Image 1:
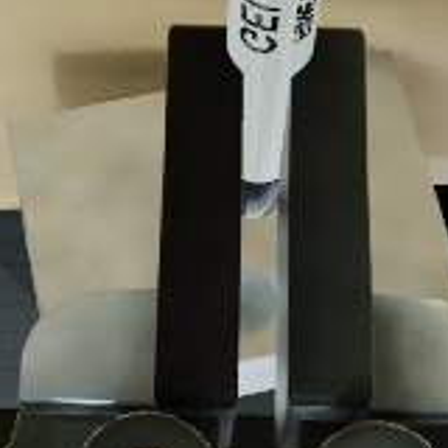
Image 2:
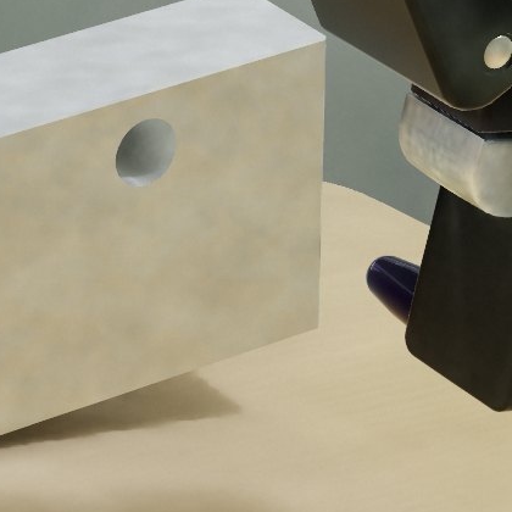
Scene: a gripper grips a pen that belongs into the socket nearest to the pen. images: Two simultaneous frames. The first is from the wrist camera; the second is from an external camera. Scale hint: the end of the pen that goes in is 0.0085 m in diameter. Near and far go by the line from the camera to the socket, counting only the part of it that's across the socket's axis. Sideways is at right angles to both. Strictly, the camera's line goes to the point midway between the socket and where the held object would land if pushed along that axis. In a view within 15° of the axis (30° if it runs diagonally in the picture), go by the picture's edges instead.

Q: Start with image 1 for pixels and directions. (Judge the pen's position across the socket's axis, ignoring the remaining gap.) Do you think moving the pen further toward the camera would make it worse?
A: Yes
